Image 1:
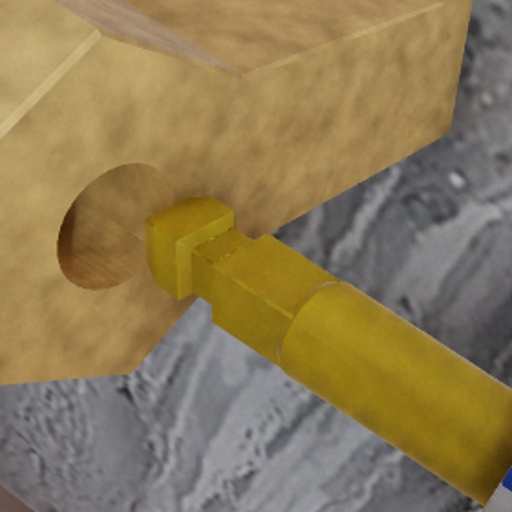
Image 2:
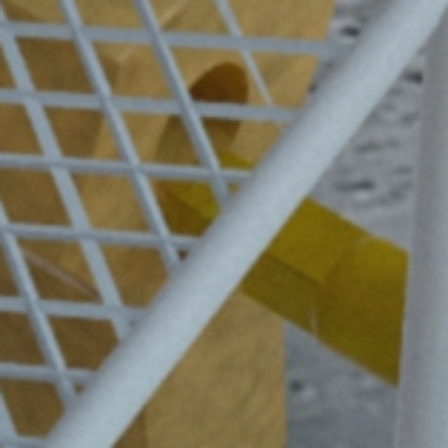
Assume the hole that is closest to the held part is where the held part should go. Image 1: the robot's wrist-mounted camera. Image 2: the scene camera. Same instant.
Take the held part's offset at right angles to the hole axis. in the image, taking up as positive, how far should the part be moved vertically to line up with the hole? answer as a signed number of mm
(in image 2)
+5.9 mm

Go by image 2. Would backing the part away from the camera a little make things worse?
Yes

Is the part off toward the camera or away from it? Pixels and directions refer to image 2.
away

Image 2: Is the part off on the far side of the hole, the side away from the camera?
Yes
